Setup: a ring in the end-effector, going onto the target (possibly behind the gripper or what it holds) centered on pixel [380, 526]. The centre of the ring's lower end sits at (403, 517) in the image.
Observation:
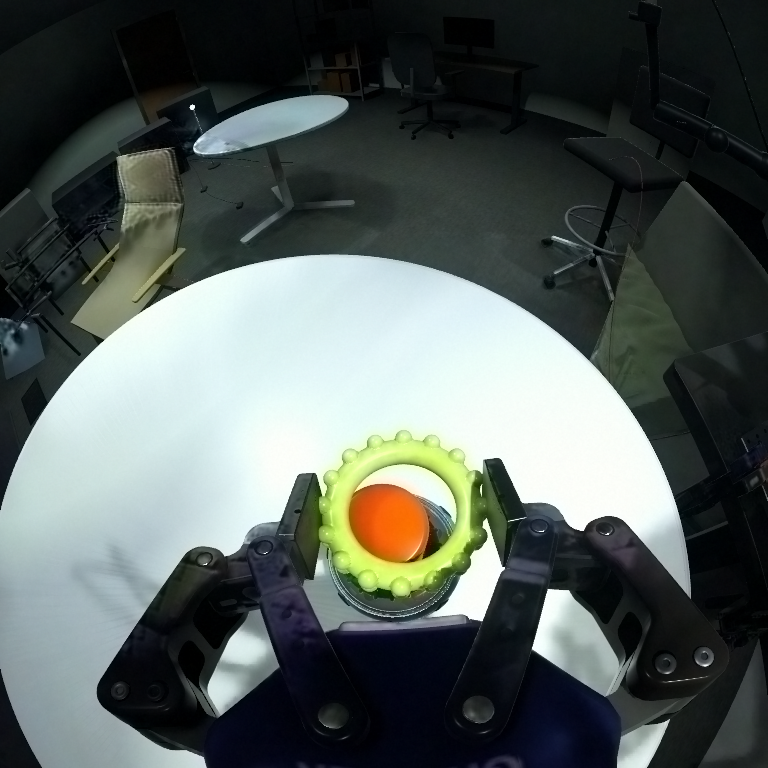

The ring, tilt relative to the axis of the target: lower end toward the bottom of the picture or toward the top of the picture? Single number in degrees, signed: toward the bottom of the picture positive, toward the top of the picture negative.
5
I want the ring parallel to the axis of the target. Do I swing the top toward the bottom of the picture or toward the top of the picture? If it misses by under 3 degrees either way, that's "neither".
down
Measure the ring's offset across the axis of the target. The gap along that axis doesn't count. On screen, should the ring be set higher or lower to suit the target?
lower
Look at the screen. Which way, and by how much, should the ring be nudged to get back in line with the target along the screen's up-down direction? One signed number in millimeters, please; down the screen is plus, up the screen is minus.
+2.9 mm
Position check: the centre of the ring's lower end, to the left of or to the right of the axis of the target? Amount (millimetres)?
9.6 mm right
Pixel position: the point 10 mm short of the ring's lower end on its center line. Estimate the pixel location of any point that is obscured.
(402, 509)
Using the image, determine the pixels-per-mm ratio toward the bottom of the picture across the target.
2.3
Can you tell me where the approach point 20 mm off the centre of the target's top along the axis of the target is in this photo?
(375, 517)
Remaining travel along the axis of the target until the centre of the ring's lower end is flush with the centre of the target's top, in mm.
Unclear when looking along the axis: about 3 to 20 mm. A side view would settle it.
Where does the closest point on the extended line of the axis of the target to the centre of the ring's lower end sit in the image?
(379, 524)
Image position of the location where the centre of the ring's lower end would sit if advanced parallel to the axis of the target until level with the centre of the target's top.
(403, 519)
